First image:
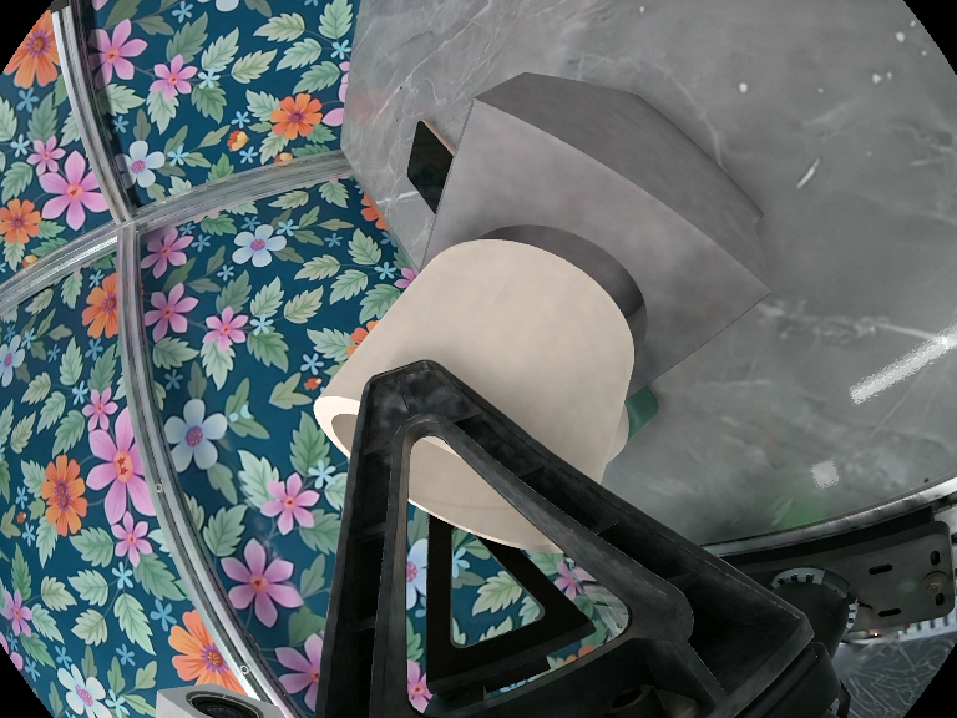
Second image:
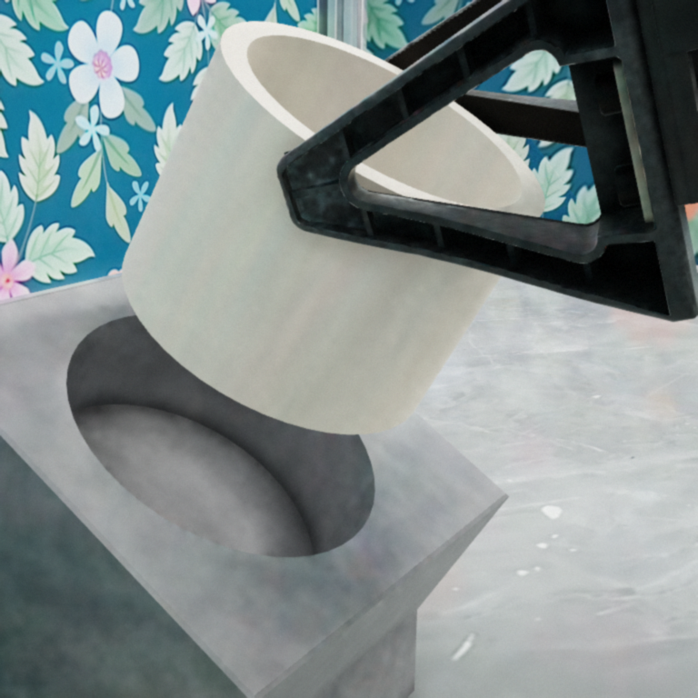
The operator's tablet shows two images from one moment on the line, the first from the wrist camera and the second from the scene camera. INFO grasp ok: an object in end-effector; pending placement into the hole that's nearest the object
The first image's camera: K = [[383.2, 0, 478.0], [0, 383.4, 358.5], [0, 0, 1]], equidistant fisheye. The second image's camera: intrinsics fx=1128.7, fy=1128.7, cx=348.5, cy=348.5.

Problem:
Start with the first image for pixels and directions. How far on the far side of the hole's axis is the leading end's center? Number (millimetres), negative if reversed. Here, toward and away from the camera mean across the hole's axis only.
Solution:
-10.3

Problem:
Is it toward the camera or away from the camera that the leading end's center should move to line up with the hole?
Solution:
Away

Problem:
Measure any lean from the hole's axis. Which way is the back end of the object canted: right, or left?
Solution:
It's canted left.
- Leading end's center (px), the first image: (518, 340)
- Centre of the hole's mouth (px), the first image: (545, 313)
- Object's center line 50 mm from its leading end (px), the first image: (451, 465)
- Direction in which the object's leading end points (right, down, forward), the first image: [0.43, -0.72, 0.55]
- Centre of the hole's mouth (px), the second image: (228, 425)
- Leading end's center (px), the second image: (277, 321)
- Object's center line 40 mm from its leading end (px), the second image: (350, 186)
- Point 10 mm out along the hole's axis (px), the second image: (246, 396)
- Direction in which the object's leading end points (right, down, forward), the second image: [-0.45, 0.76, 0.47]
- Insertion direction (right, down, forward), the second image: [-0.48, 0.73, 0.49]
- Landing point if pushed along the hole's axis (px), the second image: (232, 397)
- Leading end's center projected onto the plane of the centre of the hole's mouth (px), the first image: (540, 291)

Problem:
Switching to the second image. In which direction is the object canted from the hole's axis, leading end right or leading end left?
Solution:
Right

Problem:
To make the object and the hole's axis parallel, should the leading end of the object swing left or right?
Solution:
Left
